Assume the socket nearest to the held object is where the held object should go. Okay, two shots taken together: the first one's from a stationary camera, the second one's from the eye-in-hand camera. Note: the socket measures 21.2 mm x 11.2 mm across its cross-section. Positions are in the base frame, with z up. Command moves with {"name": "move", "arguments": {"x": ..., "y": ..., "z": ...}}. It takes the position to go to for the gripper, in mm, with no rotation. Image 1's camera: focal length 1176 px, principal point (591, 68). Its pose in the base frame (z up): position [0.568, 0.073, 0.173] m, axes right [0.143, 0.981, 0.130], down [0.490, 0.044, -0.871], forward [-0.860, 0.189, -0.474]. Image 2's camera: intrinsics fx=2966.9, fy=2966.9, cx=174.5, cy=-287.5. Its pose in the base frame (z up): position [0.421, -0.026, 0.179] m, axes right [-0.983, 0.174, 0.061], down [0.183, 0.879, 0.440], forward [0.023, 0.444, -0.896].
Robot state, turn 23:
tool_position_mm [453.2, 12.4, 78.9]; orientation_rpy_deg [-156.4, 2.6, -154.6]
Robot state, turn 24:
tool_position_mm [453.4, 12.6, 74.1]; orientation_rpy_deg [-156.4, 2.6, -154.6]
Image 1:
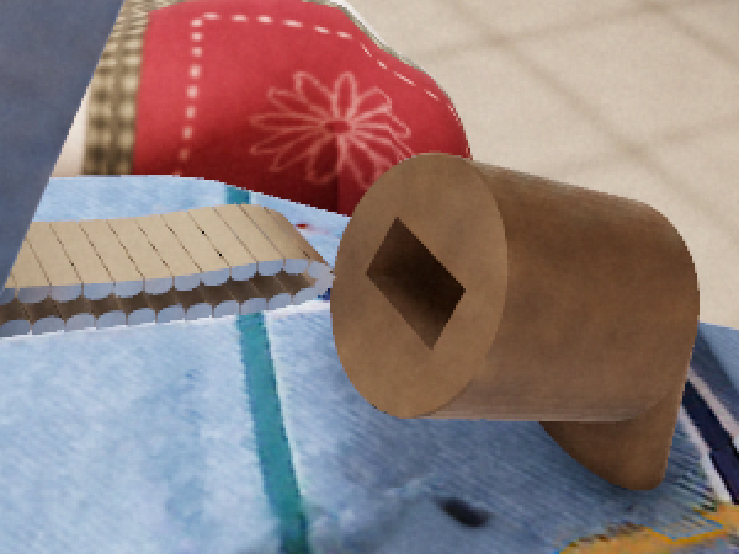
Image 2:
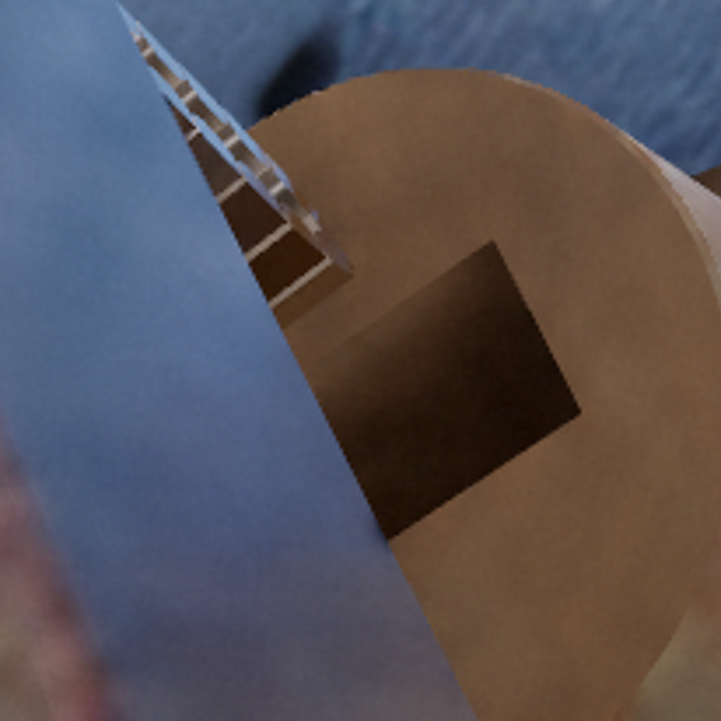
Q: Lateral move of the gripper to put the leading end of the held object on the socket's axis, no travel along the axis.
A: {"name": "move", "arguments": {"x": 454.5, "y": 12.1, "z": 72.2}}
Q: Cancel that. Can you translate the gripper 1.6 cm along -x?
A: {"name": "move", "arguments": {"x": 437.4, "y": 12.6, "z": 74.1}}
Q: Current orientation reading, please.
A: [-156.4, 2.6, -154.6]
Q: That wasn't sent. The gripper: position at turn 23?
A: [453.2, 12.4, 78.9]
